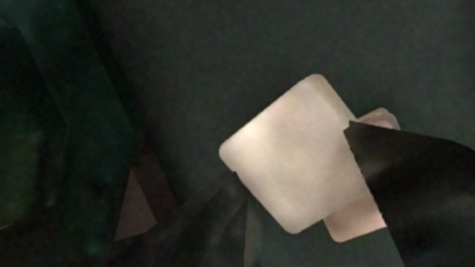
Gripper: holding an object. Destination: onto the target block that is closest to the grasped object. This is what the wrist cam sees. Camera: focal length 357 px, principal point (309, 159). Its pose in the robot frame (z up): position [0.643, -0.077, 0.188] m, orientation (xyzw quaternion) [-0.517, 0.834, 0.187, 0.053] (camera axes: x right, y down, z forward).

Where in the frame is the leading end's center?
(309, 146)

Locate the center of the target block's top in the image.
(359, 186)

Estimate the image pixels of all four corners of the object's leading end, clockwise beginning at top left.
(236, 135), (317, 67), (387, 158), (303, 215)

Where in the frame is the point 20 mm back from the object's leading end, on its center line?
(300, 163)

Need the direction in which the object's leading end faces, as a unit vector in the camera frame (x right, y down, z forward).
[0.16, -0.31, 0.94]

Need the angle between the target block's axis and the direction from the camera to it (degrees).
21.1°

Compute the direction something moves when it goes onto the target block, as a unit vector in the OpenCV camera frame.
[0.28, -0.26, 0.92]

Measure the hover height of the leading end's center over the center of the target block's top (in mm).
7.2 mm

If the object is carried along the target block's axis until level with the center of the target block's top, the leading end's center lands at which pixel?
(315, 142)

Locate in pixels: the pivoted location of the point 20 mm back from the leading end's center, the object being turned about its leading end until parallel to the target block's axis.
(292, 160)

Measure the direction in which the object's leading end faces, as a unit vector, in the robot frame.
[0.10, 0.09, -0.99]

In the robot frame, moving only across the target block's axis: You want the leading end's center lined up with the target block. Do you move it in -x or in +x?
-x

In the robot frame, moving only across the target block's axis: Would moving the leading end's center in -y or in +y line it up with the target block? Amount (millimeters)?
-y, 8.0 mm

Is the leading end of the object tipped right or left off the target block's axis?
Left

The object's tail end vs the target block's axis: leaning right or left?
Right

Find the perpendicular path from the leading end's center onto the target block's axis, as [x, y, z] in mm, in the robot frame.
[-22.8, -8.0, 0.0]

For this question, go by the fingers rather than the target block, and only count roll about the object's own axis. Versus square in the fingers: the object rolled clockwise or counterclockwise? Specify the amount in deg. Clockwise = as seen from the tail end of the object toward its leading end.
Counterclockwise, 15.8°

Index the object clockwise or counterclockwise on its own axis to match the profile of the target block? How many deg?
Clockwise, 10.1°

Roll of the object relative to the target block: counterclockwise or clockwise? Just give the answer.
Counterclockwise

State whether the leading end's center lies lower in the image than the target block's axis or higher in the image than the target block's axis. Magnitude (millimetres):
Higher, 16.2 mm

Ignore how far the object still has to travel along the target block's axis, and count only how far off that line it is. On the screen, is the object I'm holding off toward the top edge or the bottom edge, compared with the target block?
top

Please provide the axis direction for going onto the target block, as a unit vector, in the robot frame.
[0.00, 0.00, -1.00]

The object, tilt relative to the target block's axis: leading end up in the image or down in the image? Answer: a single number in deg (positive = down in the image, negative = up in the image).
-2.7

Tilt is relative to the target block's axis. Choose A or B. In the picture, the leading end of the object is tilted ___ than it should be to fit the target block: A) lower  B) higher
B

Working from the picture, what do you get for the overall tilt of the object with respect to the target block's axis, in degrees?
7.8°
